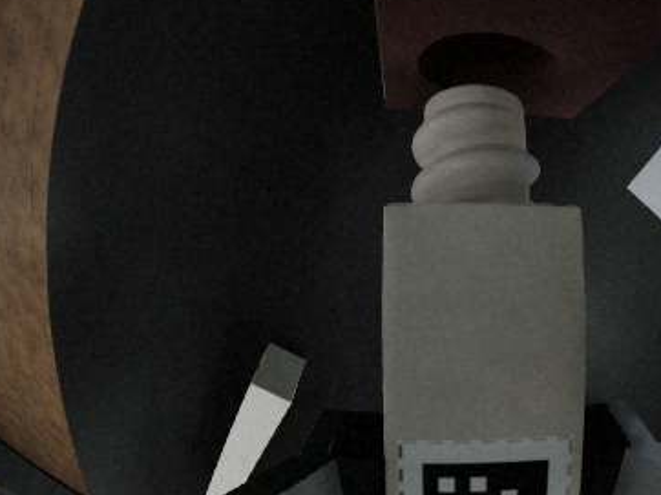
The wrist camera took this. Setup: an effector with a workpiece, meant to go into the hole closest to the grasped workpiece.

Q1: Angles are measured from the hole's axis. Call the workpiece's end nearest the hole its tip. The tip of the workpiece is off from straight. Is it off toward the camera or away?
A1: away
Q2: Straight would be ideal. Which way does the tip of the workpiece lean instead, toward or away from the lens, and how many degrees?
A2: Away from the lens, 7°
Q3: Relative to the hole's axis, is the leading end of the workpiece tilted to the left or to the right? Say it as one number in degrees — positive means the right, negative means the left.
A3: -1
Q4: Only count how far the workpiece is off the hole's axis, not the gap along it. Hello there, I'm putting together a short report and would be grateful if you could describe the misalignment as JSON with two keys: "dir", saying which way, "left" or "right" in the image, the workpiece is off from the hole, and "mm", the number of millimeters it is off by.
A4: {"dir": "left", "mm": 3}
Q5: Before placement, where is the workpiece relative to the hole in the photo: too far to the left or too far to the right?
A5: It's too far to the left.
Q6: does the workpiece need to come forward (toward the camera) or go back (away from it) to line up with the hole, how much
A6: forward, 12 mm
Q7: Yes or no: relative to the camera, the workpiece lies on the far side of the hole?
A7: Yes
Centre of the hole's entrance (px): [489, 66]
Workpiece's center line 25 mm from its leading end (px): [476, 224]
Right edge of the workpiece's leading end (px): [523, 108]
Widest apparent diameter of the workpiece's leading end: 98 px
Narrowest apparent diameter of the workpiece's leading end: 47 px
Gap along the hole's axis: 4 mm
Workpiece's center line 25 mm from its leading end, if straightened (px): [475, 227]
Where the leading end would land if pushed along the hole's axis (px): [473, 92]
